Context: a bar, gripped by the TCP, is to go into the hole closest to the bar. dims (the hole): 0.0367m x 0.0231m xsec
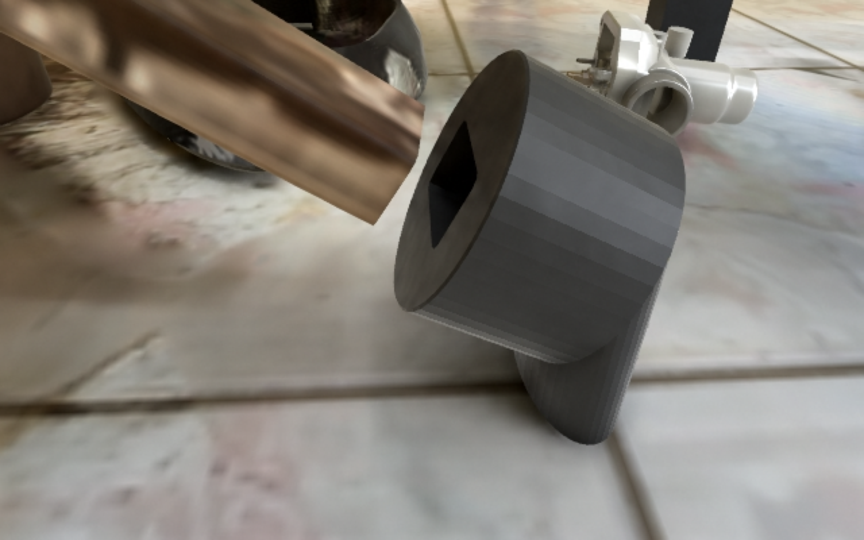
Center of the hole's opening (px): (449, 181)
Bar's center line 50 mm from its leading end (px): (214, 54)
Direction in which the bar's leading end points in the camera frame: [0.85, 0.44, 0.29]
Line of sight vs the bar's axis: 81°
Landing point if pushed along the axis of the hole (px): (446, 183)

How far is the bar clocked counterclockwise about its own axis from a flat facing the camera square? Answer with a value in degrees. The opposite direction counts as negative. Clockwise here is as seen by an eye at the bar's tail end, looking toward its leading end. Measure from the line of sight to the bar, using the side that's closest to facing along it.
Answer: -25

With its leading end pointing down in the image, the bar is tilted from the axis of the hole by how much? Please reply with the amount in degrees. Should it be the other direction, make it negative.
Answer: 6

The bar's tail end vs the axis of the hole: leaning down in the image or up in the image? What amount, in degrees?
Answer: Up, 6°

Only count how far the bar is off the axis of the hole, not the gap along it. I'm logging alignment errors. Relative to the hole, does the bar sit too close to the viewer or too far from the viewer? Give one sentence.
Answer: It sits too far from the viewer.

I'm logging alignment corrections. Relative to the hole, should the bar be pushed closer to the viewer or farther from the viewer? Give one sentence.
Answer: It should be pushed closer to the viewer.

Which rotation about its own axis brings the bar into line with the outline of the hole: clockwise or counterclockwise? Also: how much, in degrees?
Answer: Counterclockwise, 2°

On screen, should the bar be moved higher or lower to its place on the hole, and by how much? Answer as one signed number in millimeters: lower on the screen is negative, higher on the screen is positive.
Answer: +0.7 mm

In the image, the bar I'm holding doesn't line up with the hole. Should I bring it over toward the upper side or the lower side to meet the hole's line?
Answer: upper
